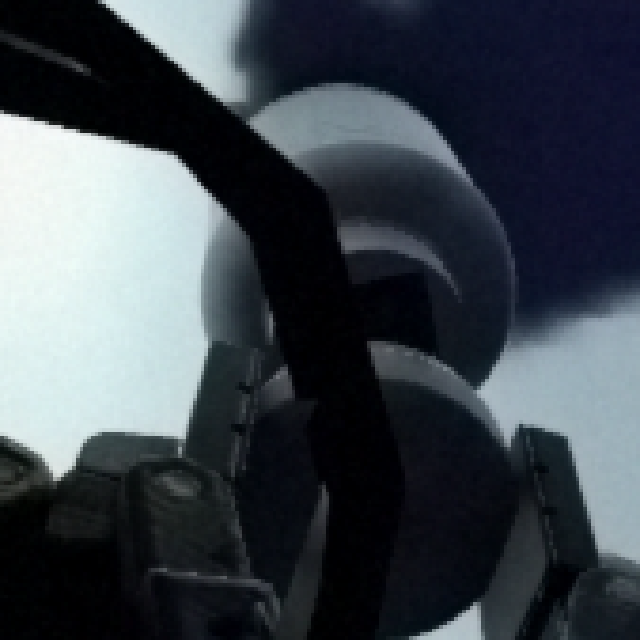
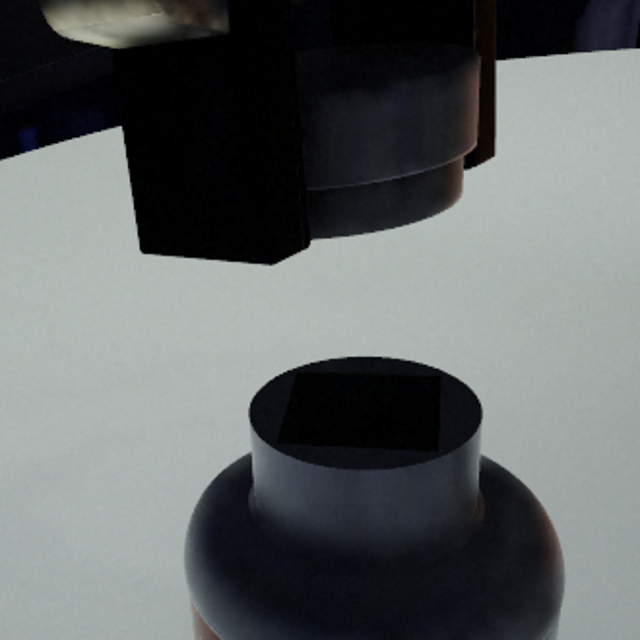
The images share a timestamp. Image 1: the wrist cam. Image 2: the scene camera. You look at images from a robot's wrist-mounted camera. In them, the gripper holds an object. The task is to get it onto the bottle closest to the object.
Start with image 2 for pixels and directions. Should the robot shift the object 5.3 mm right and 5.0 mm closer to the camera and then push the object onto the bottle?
Not yet. Tilt the object's rear end 3° closer to the camera, pivoting on its leading end. Then make that move, and guide it straight on.
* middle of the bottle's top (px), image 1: [370, 345]
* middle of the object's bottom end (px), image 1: [365, 462]
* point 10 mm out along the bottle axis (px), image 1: [376, 367]
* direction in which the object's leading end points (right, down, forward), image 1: [-0.04, -0.43, 0.90]
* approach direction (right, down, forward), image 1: [-0.10, -0.41, 0.90]
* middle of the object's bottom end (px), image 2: [316, 198]
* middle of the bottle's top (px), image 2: [361, 407]
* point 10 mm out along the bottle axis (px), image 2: [360, 346]
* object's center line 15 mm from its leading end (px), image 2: [313, 84]
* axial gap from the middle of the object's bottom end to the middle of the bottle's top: 30.1 mm
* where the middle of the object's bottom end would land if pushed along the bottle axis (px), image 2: [323, 391]
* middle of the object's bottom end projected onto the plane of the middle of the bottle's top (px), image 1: [350, 384]

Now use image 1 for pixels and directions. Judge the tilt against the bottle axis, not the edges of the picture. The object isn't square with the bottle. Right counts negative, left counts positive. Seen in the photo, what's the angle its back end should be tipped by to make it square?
-3°

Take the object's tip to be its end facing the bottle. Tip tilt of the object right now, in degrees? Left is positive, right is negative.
-3°
